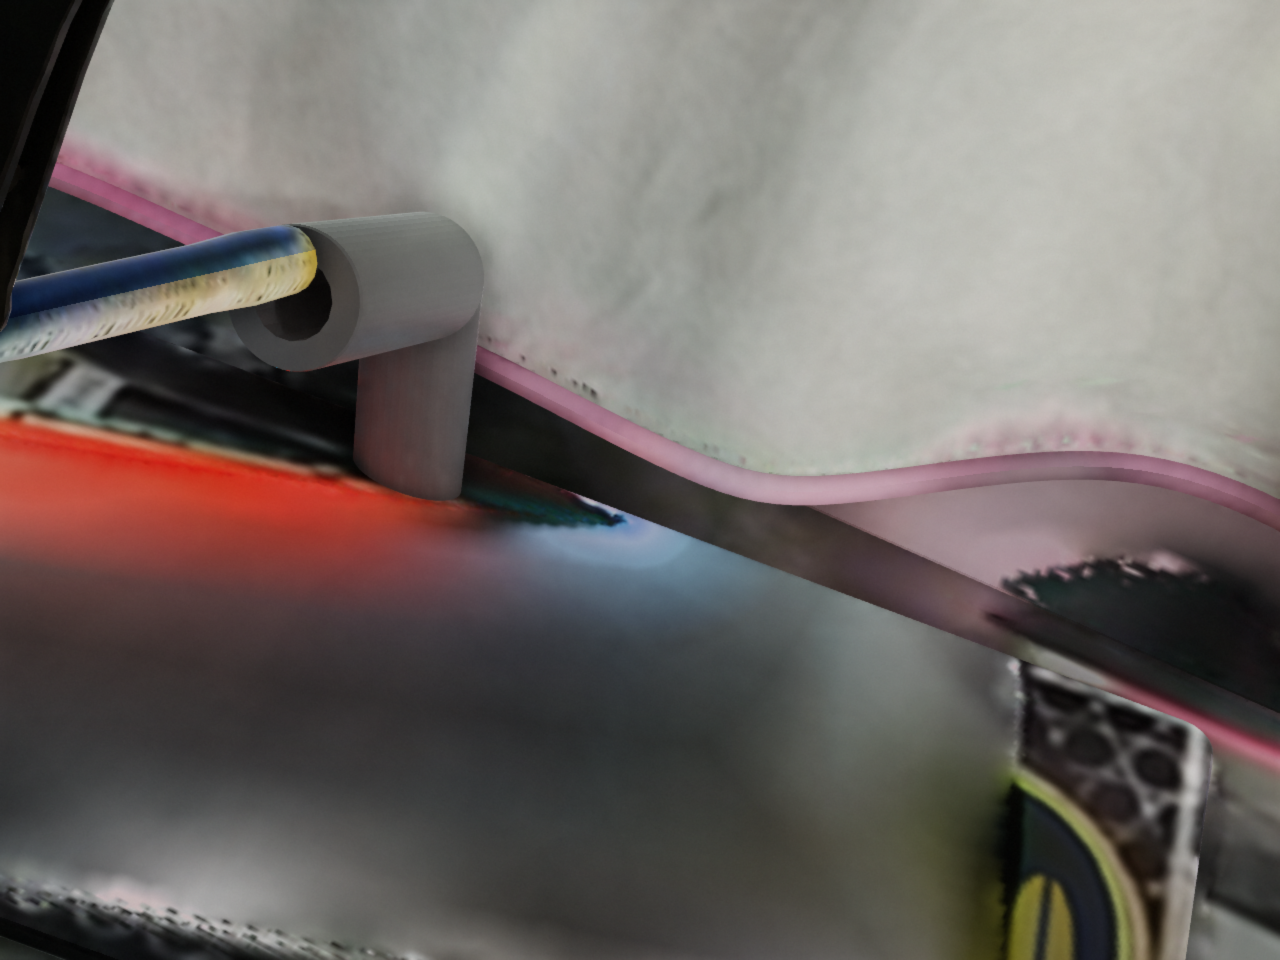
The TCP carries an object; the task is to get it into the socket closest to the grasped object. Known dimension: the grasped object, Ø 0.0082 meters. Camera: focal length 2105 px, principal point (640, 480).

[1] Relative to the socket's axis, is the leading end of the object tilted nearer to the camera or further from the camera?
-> Nearer
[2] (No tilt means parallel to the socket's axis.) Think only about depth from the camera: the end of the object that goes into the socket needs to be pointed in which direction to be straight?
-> Away from the camera
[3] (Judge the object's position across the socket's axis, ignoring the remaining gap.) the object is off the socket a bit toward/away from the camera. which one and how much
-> toward, 1 mm
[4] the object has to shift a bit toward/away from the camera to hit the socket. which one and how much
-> away, 1 mm
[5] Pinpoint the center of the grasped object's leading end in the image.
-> (287, 259)
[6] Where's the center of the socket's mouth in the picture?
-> (292, 298)
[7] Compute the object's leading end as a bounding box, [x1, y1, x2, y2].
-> [257, 224, 317, 293]
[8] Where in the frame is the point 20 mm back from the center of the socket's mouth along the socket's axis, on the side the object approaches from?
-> (210, 312)
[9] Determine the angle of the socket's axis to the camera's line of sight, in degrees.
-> 26°
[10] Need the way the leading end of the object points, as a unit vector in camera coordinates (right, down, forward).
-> [0.38, -0.21, 0.90]
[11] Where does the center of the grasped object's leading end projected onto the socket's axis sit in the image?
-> (286, 299)
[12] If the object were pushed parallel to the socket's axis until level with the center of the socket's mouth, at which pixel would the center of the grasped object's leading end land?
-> (293, 258)
